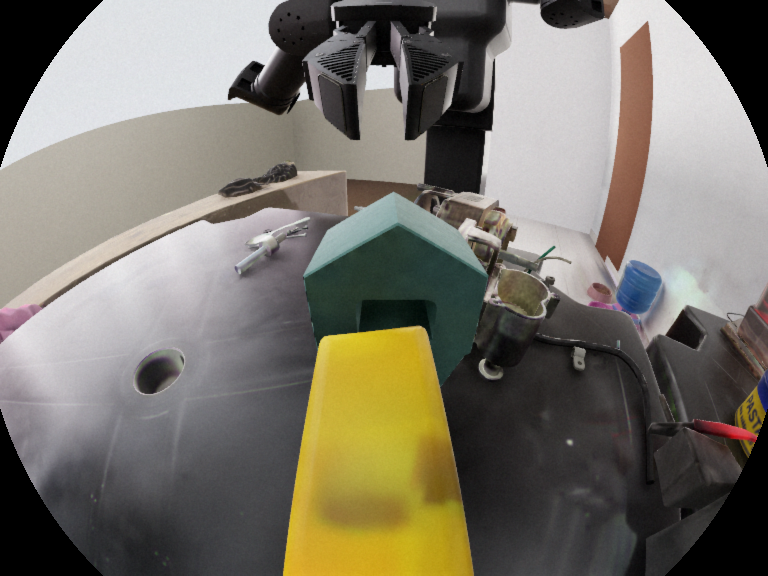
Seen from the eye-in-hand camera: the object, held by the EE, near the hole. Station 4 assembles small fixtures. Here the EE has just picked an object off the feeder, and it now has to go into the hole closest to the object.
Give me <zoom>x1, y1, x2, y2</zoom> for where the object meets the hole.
<zoom>160, 140, 590, 570</zoom>
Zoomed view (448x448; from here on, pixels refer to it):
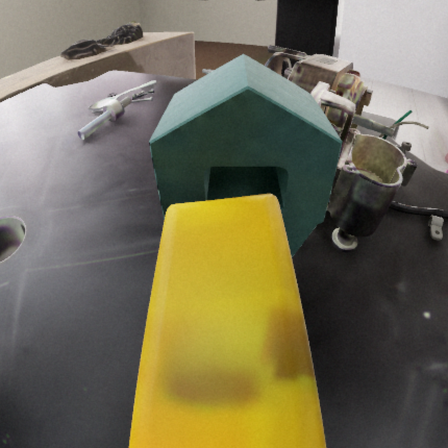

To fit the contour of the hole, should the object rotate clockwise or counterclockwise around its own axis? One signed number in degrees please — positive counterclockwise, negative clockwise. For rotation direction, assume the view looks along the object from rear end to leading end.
-6

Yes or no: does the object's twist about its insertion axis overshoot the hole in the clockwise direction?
No

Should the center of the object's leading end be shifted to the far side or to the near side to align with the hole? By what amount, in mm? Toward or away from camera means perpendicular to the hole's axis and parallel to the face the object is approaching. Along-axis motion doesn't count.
10 mm to the far side

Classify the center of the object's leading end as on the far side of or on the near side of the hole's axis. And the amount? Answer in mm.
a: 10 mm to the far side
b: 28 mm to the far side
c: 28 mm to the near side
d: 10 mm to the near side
d

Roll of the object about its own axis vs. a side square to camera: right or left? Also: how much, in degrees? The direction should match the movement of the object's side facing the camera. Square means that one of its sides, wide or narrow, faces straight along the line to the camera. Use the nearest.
9° left

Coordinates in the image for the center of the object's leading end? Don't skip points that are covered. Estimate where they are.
(225, 218)

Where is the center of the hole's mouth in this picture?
(245, 188)

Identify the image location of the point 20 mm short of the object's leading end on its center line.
(222, 310)

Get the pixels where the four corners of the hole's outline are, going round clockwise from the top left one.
(202, 166), (289, 166), (284, 207), (206, 208)

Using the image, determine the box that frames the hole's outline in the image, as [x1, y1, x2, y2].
[202, 166, 289, 208]

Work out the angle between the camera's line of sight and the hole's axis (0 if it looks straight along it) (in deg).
38

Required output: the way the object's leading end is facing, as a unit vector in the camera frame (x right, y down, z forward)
[0.00, -0.51, 0.86]

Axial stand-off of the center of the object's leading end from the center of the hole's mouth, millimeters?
23 mm

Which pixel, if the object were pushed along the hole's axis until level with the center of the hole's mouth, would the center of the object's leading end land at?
(227, 156)
